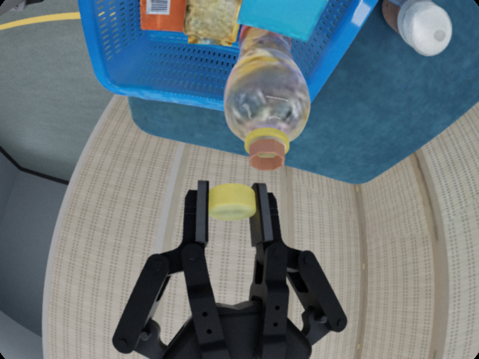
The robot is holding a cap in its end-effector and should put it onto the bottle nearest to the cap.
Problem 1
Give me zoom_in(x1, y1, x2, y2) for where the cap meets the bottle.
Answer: zoom_in(150, 90, 320, 260)
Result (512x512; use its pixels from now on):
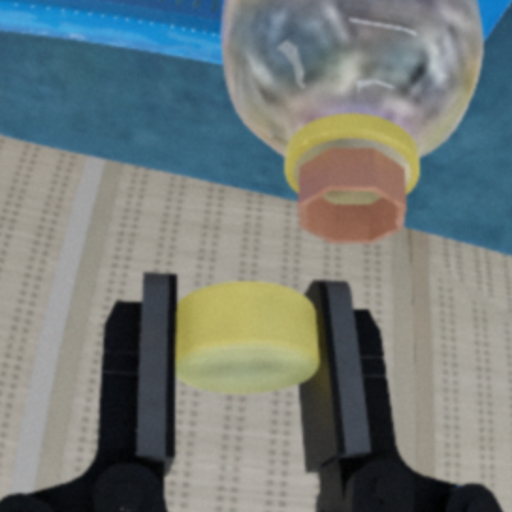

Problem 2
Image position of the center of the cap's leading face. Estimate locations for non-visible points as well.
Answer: [243, 311]

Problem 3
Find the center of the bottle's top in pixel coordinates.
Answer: [352, 217]

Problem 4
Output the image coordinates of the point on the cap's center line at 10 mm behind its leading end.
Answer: [245, 356]

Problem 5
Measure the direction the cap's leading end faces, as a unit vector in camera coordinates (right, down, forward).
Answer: [-0.04, -0.88, 0.48]

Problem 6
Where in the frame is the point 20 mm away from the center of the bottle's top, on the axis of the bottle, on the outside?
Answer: [350, 303]

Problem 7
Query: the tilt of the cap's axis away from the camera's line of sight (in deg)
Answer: 65°

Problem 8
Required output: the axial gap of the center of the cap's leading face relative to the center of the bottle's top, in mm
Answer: 20.0 mm

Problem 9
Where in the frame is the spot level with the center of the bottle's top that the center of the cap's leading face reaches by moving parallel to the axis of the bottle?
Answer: [252, 228]

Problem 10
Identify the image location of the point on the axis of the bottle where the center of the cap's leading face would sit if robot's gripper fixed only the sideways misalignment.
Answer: [350, 303]

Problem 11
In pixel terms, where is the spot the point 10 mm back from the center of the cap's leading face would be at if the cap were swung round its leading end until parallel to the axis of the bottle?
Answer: [239, 356]

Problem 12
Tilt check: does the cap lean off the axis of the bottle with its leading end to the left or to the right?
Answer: Left

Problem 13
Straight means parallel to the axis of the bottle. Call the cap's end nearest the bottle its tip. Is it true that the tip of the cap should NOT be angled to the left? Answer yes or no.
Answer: yes

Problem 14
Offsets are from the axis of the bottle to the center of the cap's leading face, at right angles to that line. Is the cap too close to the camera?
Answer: No.

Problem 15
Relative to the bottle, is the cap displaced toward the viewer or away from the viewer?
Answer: Away from the viewer

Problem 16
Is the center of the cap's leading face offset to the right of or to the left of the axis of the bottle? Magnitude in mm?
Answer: Left, 21.3 mm

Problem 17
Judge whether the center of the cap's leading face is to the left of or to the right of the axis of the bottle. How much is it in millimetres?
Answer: Left, 21.3 mm
